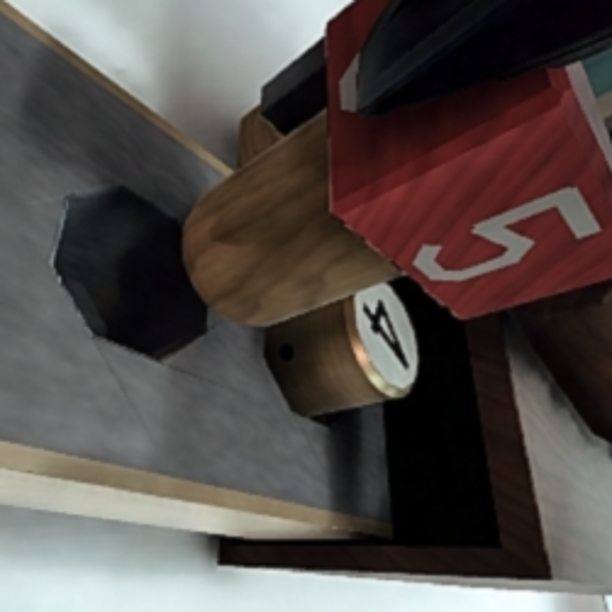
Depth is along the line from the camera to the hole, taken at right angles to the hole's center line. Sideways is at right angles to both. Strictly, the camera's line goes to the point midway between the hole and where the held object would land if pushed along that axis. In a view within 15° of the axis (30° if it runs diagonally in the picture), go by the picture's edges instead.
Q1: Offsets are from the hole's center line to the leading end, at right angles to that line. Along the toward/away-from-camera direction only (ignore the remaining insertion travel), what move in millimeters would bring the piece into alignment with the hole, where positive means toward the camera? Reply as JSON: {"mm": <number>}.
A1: {"mm": 11.0}
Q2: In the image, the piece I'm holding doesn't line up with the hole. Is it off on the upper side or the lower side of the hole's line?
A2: lower
